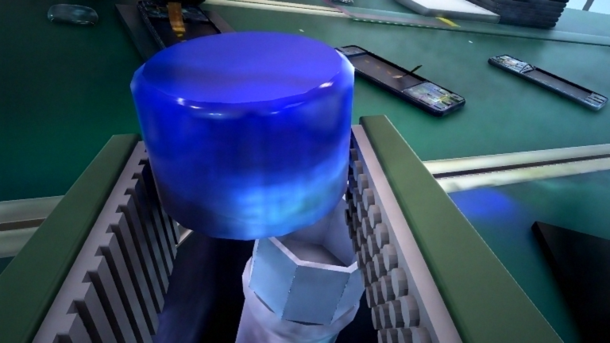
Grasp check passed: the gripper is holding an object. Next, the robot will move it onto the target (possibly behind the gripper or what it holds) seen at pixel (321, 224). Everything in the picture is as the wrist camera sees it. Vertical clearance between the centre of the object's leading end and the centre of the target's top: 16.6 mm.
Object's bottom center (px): (254, 175)
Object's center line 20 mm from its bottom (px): (245, 70)
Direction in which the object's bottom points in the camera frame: [0.01, 0.82, 0.57]
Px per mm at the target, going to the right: 4.4
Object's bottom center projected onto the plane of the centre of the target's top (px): (241, 240)
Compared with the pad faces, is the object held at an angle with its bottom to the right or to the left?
Left
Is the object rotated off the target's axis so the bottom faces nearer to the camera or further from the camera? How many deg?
Further, 1.9°
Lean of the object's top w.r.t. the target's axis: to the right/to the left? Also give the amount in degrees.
Left, 13.1°
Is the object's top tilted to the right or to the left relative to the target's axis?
Left
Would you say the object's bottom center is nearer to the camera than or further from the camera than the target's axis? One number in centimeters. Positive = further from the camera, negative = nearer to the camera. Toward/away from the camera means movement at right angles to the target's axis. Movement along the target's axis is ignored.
-1.1
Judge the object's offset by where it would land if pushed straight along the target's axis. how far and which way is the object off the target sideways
16 mm left
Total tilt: 13.3°
